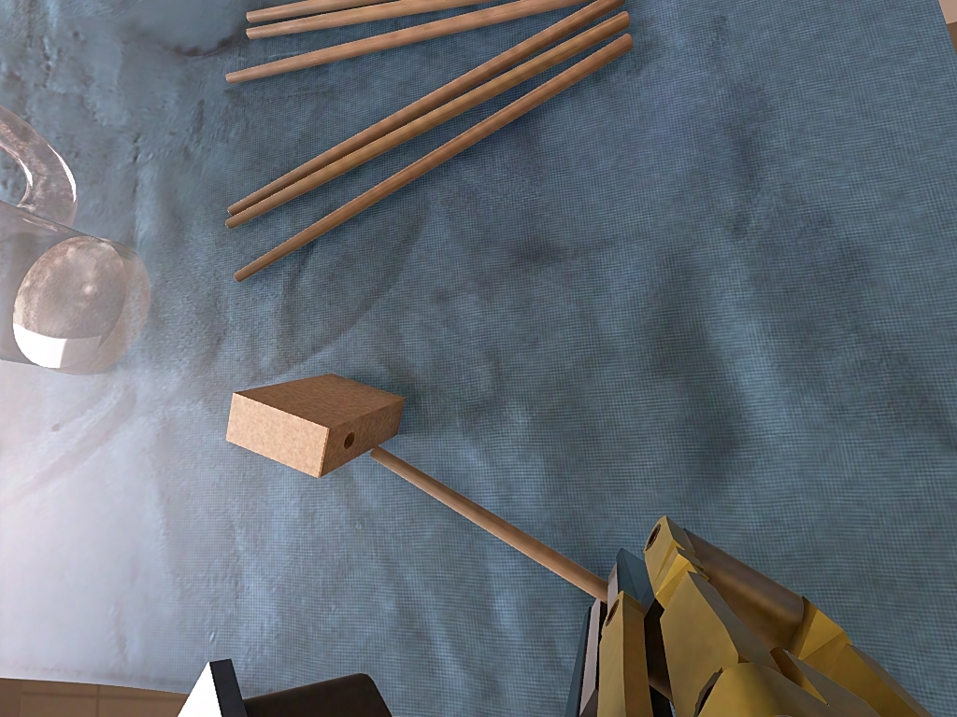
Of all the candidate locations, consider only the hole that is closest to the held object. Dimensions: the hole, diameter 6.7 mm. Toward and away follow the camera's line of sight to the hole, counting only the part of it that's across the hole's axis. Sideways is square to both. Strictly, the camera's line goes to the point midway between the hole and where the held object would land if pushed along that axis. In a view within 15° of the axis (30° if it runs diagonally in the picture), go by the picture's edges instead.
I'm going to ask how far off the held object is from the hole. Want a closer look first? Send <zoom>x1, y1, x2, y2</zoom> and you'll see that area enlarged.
<zoom>320, 410, 450, 540</zoom>
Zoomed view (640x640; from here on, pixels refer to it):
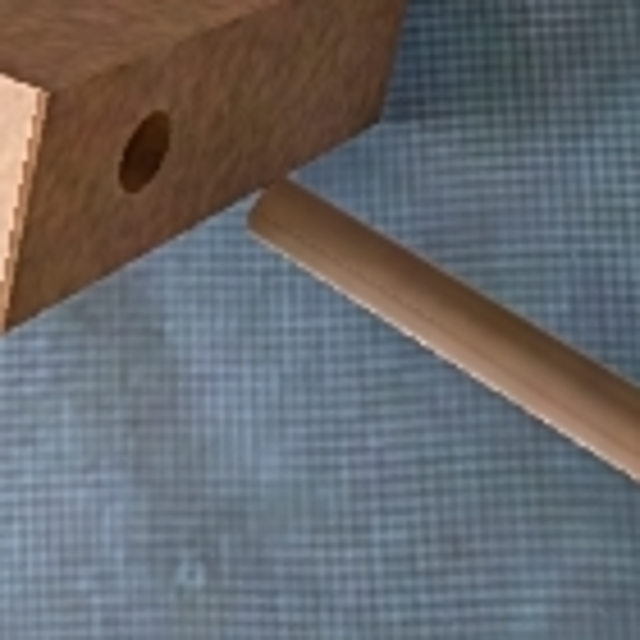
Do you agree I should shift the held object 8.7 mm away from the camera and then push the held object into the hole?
Not yet. That move goes the wrong way. Tilt the held object's tail end 10° up in the image and 9° towards the camera, pivoting on its leading end. Move the held object 8.7 mm towards the camera. Then slide it straight in.
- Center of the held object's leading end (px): (262, 201)
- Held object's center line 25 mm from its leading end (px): (528, 364)
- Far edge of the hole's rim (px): (164, 159)
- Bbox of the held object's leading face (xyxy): [243, 172, 281, 230]
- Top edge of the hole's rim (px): (164, 110)
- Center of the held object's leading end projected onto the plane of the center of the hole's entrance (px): (190, 173)
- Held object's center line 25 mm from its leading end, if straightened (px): (544, 308)
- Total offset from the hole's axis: 8.7 mm
